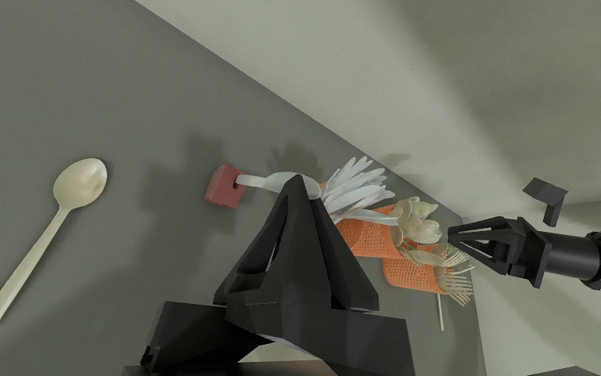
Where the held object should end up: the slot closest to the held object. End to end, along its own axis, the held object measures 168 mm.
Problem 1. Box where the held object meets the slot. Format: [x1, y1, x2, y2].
[180, 130, 280, 230]
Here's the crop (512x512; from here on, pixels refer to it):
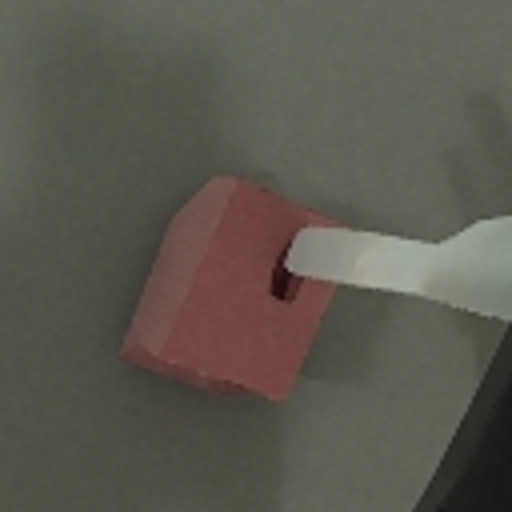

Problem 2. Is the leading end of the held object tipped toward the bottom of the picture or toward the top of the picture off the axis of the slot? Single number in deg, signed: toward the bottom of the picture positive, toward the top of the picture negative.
0.9

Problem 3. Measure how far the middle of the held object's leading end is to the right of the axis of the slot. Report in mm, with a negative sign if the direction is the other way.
0.4

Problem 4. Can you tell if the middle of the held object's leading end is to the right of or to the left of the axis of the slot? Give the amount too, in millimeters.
Right, 0.4 mm

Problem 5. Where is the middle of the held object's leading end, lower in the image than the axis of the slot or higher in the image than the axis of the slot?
Higher

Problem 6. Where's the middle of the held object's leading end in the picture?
(295, 249)

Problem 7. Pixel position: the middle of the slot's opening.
(291, 266)

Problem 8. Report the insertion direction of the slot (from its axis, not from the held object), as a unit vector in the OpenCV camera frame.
[-0.51, -0.09, 0.86]

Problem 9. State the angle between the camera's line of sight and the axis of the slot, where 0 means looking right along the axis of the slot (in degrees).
14.8 degrees

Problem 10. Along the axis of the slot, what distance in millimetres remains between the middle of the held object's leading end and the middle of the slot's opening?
Hard to tell from nearly end-on: probably 0 to 22 mm. A look from the side would settle it.

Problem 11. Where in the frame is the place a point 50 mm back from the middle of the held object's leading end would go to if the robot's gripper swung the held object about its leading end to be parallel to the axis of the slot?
(362, 263)
